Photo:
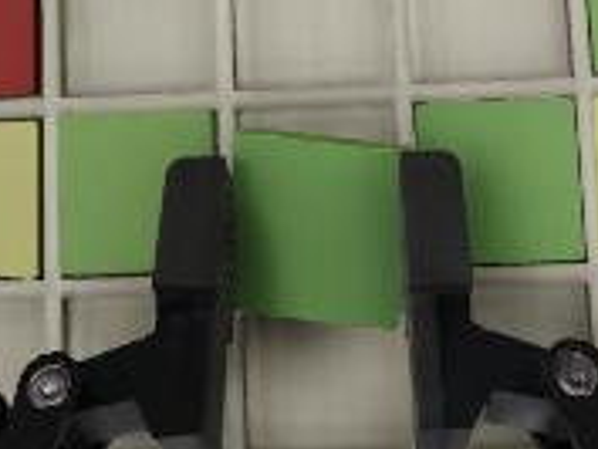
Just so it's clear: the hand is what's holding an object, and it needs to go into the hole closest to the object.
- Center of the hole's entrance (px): [318, 188]
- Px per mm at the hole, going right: 6.1

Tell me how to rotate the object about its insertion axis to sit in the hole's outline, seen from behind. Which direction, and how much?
Counterclockwise, 9 degrees

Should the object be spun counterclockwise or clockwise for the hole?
Counterclockwise
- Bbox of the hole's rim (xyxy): [233, 101, 404, 275]

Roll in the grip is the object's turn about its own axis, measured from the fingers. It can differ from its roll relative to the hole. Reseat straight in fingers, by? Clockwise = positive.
-9°
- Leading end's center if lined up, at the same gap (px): [311, 203]

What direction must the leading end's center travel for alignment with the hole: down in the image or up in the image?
Up

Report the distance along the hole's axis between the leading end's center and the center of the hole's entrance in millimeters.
Unclear from nearly end-on: probably 8 to 25 mm. A side view would settle it.

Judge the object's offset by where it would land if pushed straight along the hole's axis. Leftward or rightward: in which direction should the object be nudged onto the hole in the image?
Leftward

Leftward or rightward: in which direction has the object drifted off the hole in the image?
Rightward

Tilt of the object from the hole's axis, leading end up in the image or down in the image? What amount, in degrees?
Can't tell exactly from this view: probably between 26° up and 8° down. I'd look again from closer, or from another side.
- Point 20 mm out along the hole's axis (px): [310, 205]
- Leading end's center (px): [318, 223]

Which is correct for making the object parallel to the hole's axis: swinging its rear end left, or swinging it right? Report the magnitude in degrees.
Can't tell exactly from this view: somewhere between 21° left and 13° right. I'd look again from closer, or from another side.
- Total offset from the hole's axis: 3.0 mm
